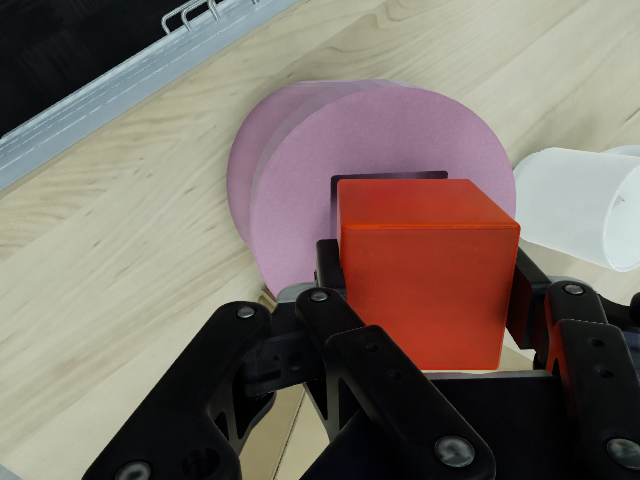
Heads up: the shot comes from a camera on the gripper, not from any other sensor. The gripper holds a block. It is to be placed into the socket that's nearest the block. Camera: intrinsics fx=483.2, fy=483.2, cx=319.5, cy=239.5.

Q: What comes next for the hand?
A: Tilt the block's rear end 8.3° right and 2.1° toward the bottom of the picture, pivoting on its leading end. Shift the block 0.25 cm right and 0.71 cm toward the bottom of the picture. Then guide it straight in.
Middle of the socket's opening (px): (387, 228)
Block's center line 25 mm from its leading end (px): (409, 265)
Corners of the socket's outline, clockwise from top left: (330, 175), (448, 170), (437, 274), (329, 281)
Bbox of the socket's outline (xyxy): [329, 170, 448, 281]
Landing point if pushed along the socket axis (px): (382, 213)
